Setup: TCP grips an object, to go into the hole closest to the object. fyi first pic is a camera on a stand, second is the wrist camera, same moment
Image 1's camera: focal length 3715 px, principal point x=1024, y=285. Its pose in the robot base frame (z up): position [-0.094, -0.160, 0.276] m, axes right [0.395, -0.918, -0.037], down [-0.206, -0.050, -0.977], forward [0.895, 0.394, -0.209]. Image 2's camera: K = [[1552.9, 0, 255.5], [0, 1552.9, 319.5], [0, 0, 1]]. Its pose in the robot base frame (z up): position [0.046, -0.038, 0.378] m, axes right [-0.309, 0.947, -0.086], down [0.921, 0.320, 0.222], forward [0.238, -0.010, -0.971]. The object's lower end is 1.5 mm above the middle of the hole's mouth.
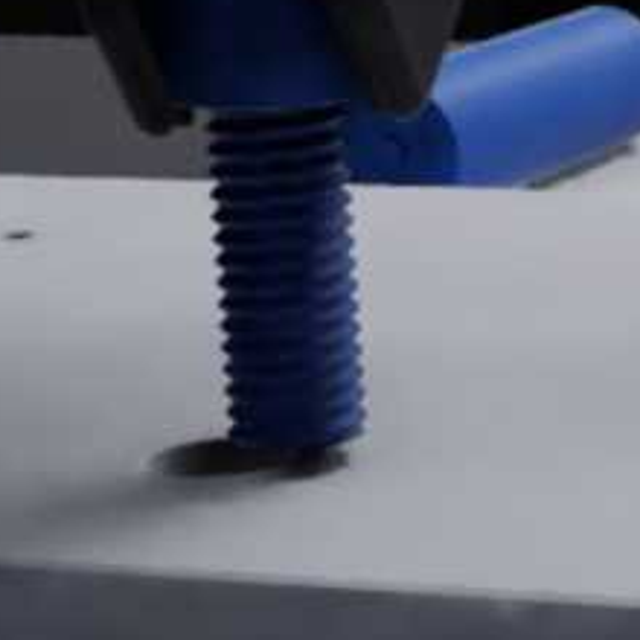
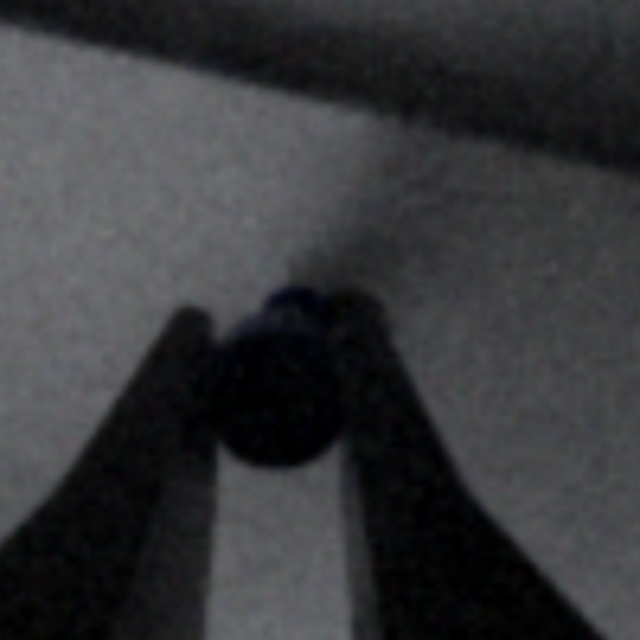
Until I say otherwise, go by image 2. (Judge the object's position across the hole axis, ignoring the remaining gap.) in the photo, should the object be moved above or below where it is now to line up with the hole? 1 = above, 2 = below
2
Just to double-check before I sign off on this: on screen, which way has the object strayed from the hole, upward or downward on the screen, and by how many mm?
Upward, 1.4 mm
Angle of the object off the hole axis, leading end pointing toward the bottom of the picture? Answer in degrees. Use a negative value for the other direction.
-1
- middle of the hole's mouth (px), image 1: x=221, y=455
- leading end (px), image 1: x=298, y=435
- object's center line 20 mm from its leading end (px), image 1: x=274, y=98
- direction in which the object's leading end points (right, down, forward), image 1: [0.03, 0.98, 0.20]
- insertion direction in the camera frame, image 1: [0.04, 0.98, 0.21]
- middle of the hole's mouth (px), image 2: x=348, y=333
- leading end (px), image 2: x=297, y=322
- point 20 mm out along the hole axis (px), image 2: x=342, y=384
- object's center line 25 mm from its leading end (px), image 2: x=278, y=390
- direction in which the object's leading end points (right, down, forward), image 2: [0.09, -0.23, 0.97]
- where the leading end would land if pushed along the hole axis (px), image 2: x=298, y=319
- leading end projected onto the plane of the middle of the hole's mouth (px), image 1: x=300, y=460
